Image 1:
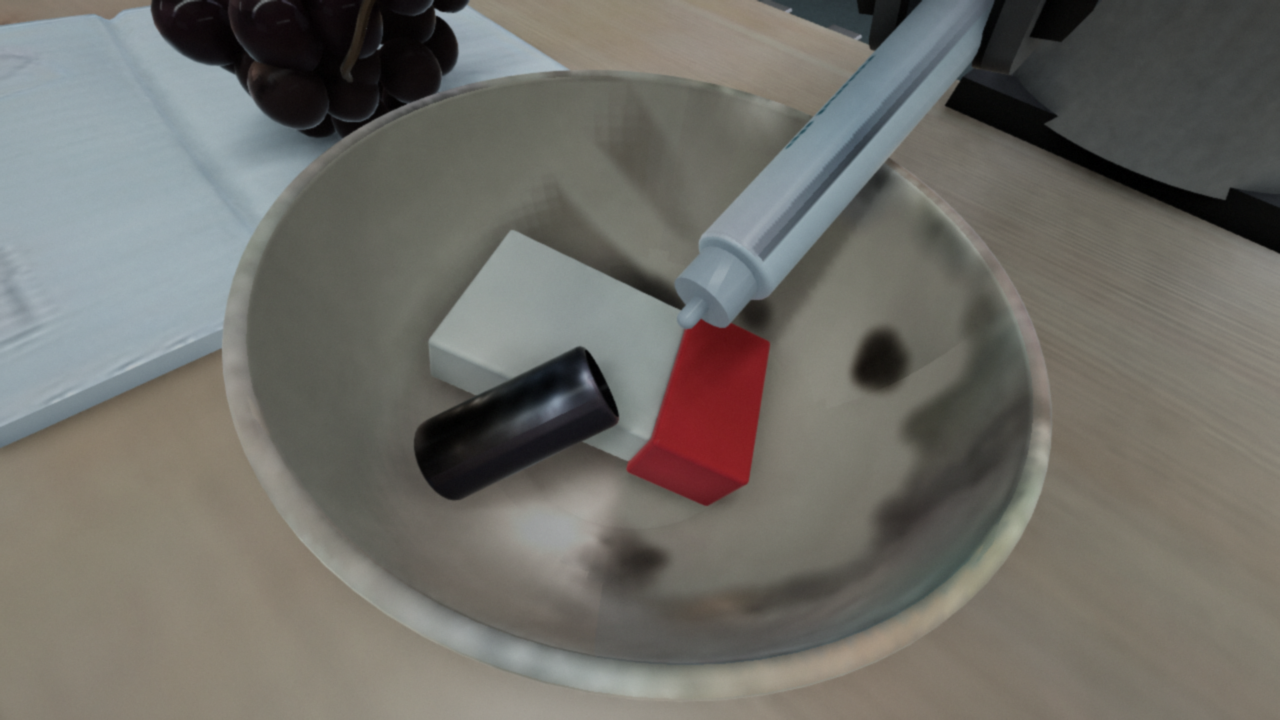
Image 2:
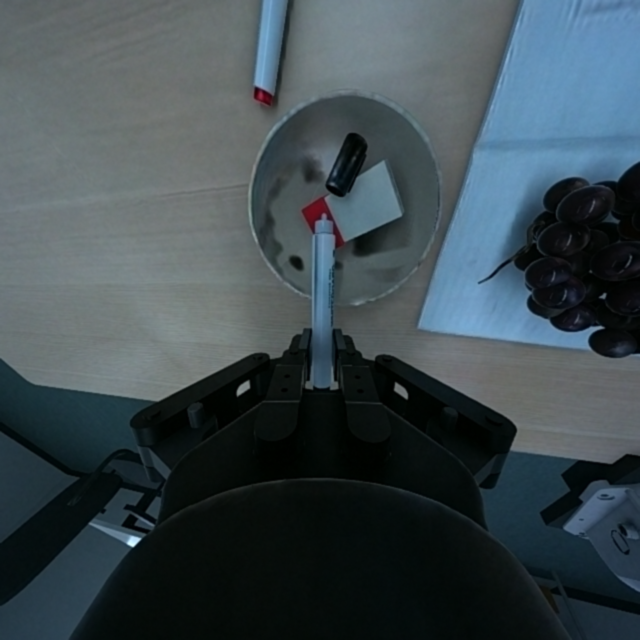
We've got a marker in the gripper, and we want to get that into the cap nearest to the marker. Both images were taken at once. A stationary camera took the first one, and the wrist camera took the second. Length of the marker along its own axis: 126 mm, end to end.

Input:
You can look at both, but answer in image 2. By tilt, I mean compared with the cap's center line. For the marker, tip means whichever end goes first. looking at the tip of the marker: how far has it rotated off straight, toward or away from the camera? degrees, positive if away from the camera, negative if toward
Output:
+3°
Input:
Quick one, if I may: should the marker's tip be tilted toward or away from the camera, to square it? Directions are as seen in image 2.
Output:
Toward
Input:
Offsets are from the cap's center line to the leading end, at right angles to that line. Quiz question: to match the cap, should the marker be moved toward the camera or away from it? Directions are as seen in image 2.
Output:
Away from it
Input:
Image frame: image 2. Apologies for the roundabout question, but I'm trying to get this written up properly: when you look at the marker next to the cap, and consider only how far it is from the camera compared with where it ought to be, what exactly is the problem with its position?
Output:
It's too close to the camera
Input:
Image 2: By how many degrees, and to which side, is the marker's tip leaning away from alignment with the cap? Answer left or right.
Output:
25 degrees, left
